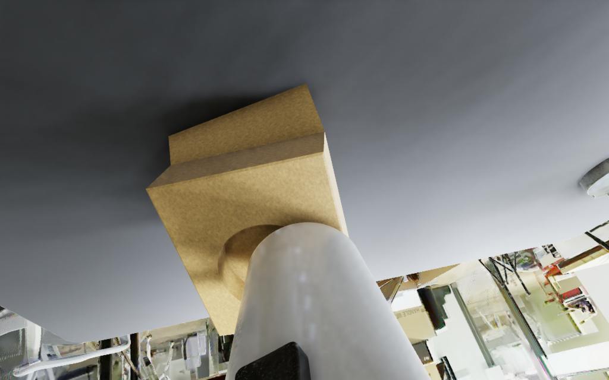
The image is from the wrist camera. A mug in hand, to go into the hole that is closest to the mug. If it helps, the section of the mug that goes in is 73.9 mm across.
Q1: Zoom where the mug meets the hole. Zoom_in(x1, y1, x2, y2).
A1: zoom_in(130, 30, 480, 380)
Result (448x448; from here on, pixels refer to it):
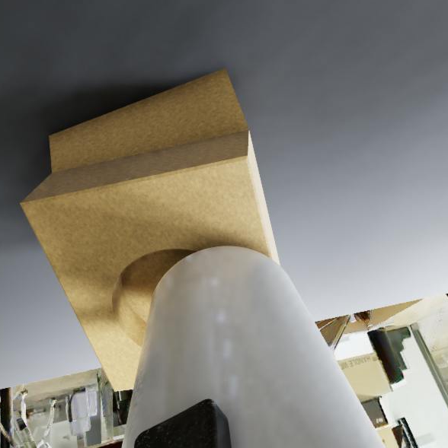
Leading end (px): (223, 309)
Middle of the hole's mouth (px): (182, 309)
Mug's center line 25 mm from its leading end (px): (229, 342)
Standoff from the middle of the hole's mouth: 9 mm
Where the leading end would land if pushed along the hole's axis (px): (225, 297)
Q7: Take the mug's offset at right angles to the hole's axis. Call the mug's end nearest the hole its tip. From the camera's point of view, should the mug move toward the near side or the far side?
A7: Toward the far side.
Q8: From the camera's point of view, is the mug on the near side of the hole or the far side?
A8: The near side.
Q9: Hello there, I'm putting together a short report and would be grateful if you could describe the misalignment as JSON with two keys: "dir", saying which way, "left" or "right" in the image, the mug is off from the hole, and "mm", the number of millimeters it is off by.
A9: {"dir": "right", "mm": 21}
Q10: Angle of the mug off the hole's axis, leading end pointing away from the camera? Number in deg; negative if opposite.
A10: 7
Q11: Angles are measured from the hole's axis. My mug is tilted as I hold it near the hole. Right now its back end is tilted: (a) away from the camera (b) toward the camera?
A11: b
